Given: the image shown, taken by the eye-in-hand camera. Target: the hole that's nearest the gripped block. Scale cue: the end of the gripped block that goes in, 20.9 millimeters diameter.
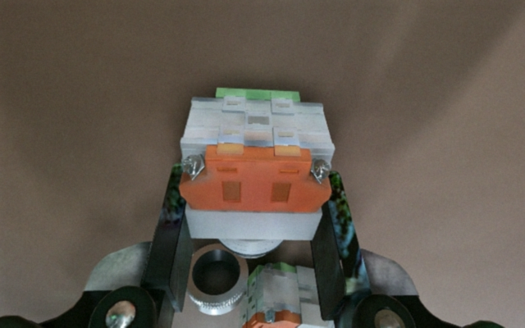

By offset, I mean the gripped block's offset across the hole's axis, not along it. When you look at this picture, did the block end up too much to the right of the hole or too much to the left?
right
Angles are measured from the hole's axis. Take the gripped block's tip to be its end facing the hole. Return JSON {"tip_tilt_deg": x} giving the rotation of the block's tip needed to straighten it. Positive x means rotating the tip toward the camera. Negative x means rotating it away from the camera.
{"tip_tilt_deg": 3.6}
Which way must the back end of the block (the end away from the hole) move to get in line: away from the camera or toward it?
Away from the camera
